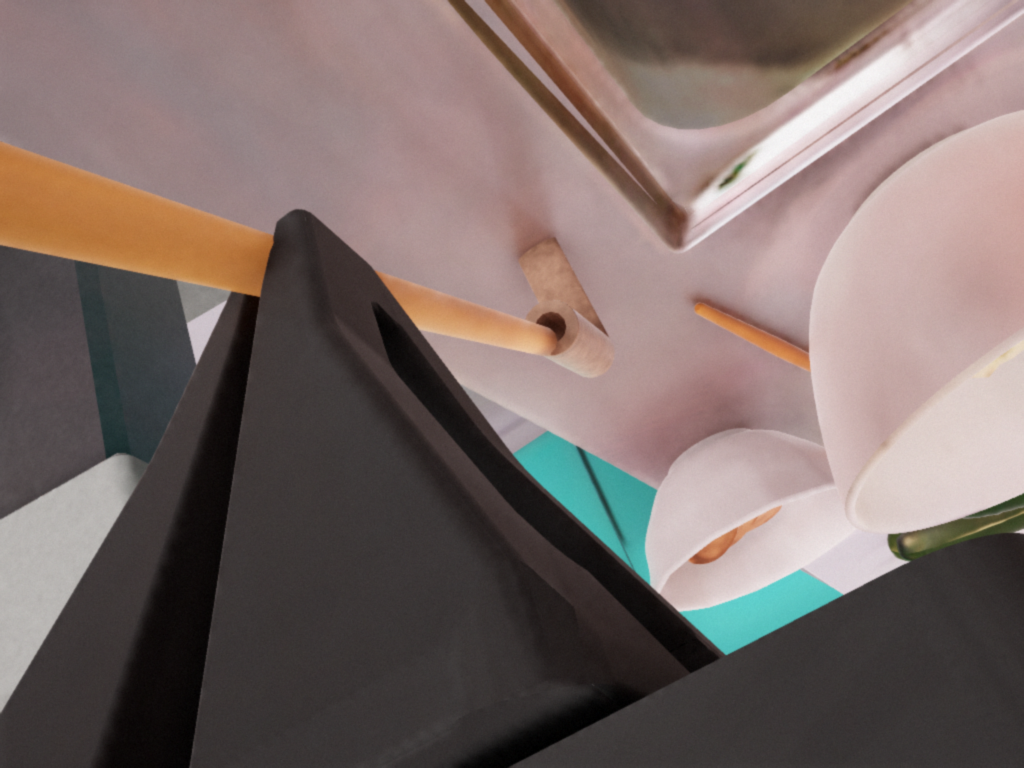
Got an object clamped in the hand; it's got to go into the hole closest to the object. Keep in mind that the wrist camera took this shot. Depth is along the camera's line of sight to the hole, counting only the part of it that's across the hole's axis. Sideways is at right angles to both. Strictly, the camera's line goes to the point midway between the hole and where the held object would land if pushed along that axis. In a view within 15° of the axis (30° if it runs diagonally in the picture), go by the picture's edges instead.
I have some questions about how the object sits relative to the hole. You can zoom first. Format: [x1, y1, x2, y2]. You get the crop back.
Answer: [500, 310, 600, 410]
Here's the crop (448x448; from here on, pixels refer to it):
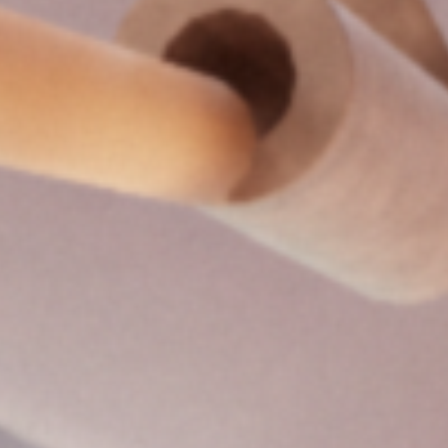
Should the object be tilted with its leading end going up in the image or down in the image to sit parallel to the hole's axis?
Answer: Down
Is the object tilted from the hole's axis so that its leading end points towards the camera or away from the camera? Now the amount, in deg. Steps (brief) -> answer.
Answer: If it were straight, the object would be seen about 17° from end-on
It's seen about 14° from end-on
Its back end leans 17 - 14 = 3° towards the camera, so its leading end points away from the camera
Answer: Away, 3°
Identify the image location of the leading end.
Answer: (196, 141)
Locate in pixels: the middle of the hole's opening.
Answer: (226, 79)
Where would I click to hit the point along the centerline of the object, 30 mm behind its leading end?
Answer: (44, 99)
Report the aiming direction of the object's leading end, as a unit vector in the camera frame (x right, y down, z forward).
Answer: [0.27, 0.02, 0.96]
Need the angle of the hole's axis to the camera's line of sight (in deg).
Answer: 17°
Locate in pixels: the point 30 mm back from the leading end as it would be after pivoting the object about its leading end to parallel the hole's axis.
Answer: (34, 47)
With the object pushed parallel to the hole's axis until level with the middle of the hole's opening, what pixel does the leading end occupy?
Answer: (202, 144)
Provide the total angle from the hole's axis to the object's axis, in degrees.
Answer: 5°
